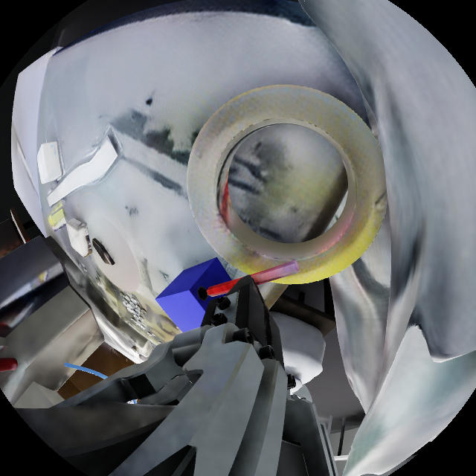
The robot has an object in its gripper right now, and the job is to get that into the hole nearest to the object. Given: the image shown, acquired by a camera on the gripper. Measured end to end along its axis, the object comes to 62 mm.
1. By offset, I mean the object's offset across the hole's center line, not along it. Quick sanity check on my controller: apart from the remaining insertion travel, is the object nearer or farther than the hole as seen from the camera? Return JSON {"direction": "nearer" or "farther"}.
{"direction": "farther"}
